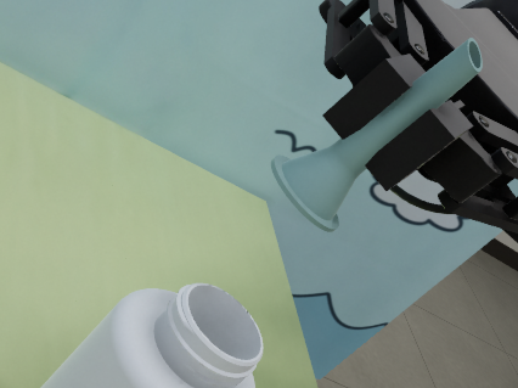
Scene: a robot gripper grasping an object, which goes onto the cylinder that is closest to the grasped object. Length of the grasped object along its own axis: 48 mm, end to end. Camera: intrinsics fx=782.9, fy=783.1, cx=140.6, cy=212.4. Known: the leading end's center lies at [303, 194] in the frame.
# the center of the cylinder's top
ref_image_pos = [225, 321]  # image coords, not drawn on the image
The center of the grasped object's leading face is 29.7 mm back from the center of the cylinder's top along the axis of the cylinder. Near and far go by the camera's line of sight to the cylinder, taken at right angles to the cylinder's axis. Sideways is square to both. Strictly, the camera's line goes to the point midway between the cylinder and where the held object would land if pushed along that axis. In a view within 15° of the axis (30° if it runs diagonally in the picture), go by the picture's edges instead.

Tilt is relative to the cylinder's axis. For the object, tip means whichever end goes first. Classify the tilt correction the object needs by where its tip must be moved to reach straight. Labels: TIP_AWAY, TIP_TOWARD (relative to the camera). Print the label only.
TIP_AWAY
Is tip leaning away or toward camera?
toward
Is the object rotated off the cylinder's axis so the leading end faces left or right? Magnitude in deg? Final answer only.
Left, 6.4°
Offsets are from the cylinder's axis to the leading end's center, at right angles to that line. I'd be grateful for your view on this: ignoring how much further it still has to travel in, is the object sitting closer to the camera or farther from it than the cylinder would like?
farther
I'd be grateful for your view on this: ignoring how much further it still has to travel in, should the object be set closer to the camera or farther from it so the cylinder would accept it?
closer
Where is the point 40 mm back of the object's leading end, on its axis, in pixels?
[448, 76]
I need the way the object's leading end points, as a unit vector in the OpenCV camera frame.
[-0.66, 0.60, 0.44]
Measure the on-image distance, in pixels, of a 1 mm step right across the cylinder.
4.4
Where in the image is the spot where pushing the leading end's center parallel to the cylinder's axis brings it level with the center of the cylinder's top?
[224, 275]
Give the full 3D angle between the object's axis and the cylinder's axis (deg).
7.7°
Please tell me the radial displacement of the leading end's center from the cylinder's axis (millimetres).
17 mm
